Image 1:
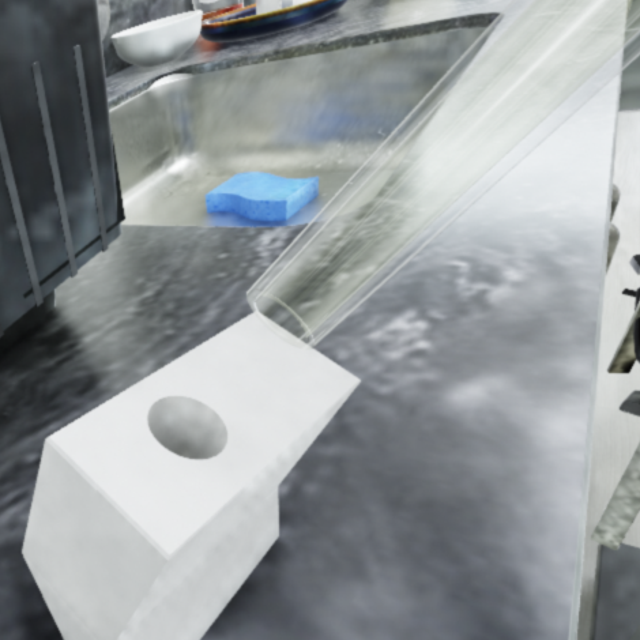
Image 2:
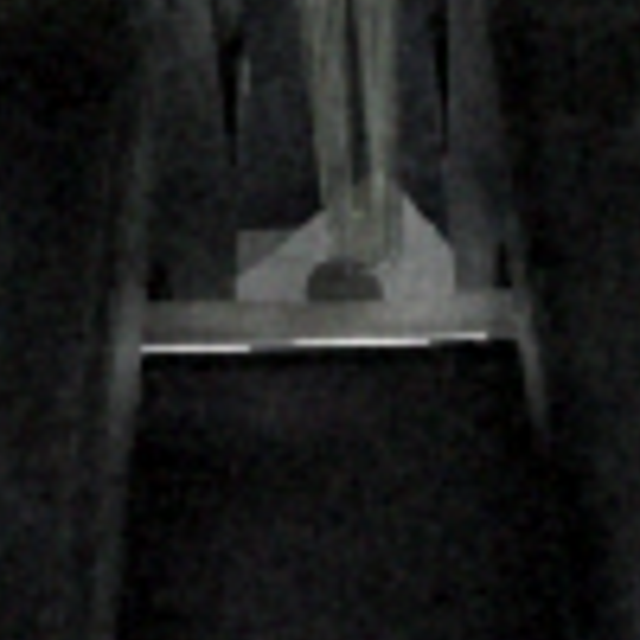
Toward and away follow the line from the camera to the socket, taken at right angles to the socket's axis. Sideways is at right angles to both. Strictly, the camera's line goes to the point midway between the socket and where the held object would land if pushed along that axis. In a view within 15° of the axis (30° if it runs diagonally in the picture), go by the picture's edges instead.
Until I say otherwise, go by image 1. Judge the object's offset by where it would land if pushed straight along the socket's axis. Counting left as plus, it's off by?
-4.0 mm
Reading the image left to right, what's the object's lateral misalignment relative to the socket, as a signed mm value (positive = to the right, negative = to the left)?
+4.0 mm
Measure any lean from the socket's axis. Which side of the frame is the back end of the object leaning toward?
Right
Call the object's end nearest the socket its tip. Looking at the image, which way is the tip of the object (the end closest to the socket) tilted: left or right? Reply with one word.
left
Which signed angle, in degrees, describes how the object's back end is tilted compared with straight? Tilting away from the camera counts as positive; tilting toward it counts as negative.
+10°
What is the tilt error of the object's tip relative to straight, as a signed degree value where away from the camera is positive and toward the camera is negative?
-10°
